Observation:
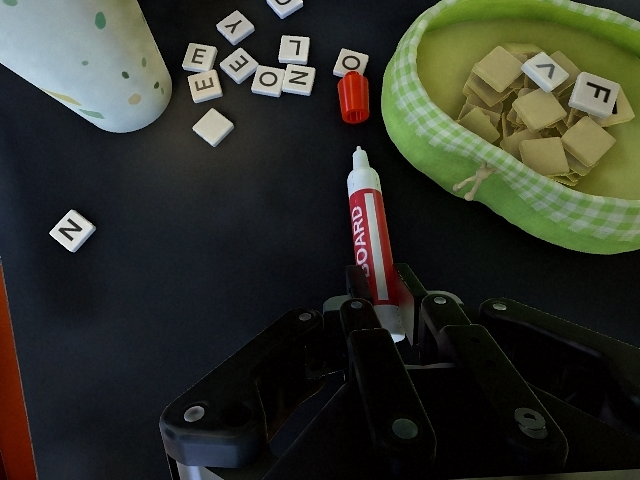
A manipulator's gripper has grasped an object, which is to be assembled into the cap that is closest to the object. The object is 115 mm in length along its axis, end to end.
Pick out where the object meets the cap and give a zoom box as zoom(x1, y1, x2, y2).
zoom(310, 110, 420, 220)
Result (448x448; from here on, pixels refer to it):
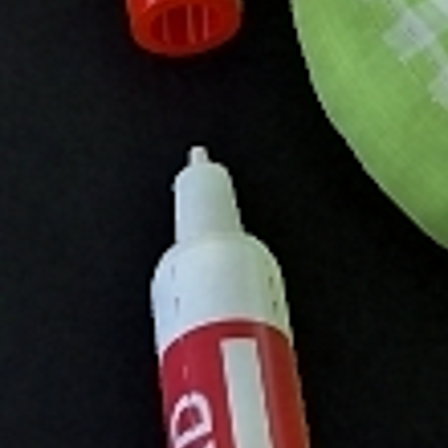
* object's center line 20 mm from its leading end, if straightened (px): (209, 276)
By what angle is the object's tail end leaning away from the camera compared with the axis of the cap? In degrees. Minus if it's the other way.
-16
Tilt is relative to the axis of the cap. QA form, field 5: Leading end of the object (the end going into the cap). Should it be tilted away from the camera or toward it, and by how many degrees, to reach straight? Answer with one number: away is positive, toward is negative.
-16°
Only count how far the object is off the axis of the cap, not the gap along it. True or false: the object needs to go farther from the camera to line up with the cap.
False
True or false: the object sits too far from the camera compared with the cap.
True
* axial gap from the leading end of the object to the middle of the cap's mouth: 18.2 mm
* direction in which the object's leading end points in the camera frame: [-0.05, -0.87, 0.49]
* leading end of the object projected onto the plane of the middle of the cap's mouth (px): (187, 39)
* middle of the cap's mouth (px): (186, 26)
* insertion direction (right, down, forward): [-0.06, -0.97, 0.23]
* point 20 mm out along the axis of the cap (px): (198, 149)
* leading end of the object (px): (197, 150)
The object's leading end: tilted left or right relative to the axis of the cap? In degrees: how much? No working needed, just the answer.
2° left
